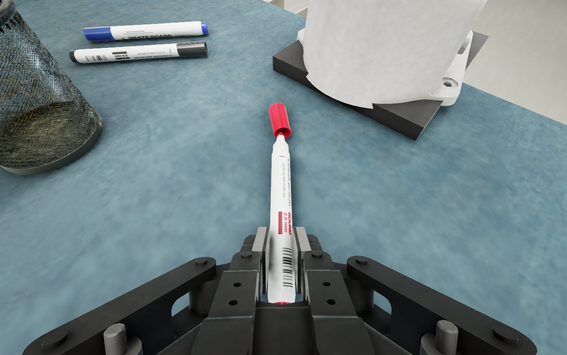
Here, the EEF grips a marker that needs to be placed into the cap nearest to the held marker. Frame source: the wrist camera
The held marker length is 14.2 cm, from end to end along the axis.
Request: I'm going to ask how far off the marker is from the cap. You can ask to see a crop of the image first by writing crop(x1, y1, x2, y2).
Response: crop(240, 70, 340, 170)
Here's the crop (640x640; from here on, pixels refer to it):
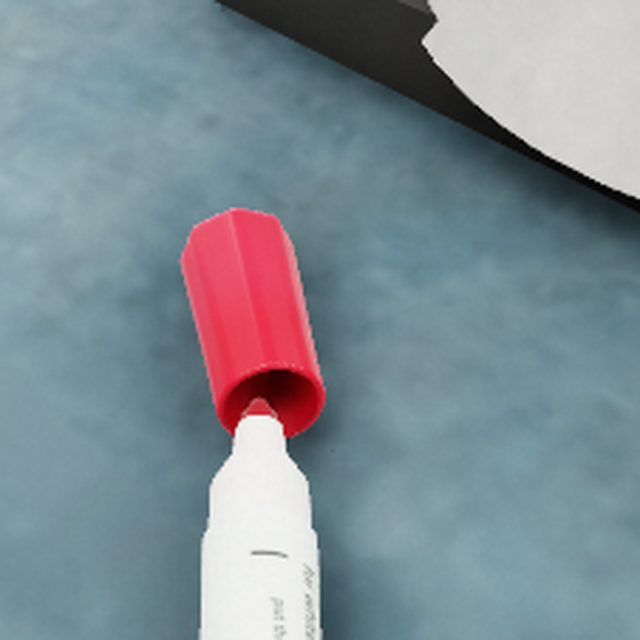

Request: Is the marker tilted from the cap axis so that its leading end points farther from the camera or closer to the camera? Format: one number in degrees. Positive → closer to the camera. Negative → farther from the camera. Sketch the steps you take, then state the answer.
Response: Leading end at [259, 401]
30 mm back along its center line: [260, 567]
If it were straight, that would be at [297, 572]
The difference has a component of 11.0 px closer to the camera
At about 4.93 px/mm, that's 11.0 / 4.93 = 2.2 mm
Its rear end leans asin(2.2 / 30) = 4° that way, so its leading end points farther from the camera
Answer: -4

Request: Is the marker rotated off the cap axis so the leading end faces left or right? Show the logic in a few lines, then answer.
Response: Leading end at [259, 401]
30 mm back along its center line: [260, 567]
If it were straight, that would be at [297, 572]
The difference has a component of 34.9 px left
At about 7.97 px/mm, that's 34.9 / 7.97 = 4.4 mm
Its rear end leans asin(4.4 / 30) = 8° that way, so its leading end points right
Answer: Right

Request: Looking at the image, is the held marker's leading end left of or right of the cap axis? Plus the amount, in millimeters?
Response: 1.5 mm left

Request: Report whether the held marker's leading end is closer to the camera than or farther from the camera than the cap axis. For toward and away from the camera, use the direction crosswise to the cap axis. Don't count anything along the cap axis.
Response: Closer

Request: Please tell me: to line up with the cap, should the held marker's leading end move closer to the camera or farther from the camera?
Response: Farther
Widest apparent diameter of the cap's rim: 97 px
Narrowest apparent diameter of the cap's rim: 68 px
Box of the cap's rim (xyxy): [223, 369, 318, 439]
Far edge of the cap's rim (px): [278, 437]
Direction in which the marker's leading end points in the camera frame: [-0.01, -0.80, 0.61]
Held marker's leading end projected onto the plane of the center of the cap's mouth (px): [257, 394]
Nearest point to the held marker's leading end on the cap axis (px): [273, 412]
